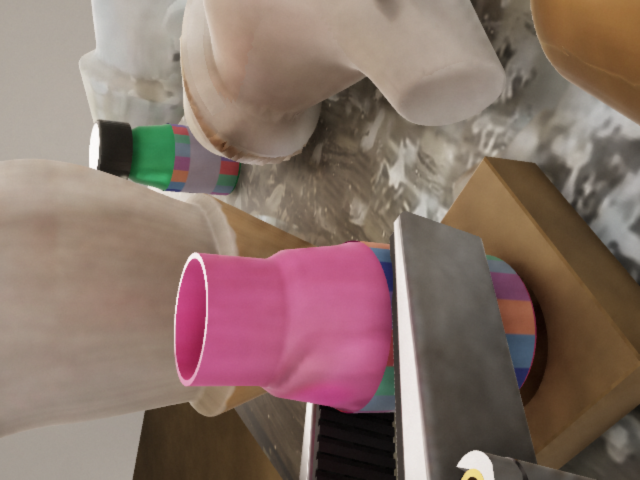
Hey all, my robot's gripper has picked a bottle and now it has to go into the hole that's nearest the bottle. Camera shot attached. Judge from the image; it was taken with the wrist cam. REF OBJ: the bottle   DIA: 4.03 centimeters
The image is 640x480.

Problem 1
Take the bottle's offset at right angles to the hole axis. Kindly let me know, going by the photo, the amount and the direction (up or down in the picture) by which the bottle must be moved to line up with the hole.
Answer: Down, 1.8 mm
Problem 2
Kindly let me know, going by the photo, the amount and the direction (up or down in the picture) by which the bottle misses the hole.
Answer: Up, 1.8 mm
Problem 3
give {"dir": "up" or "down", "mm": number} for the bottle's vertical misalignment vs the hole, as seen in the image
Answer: {"dir": "up", "mm": 1.8}
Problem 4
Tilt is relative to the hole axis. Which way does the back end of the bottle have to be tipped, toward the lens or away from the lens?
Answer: Toward the lens
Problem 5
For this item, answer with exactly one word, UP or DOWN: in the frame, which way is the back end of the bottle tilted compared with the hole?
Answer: UP
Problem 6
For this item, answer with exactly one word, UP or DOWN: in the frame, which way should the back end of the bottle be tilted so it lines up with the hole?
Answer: DOWN
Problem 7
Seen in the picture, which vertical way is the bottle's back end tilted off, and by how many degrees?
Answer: Up, 4°
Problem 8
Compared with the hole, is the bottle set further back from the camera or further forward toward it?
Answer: Further forward
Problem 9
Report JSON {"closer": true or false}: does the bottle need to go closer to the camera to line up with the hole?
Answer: {"closer": false}
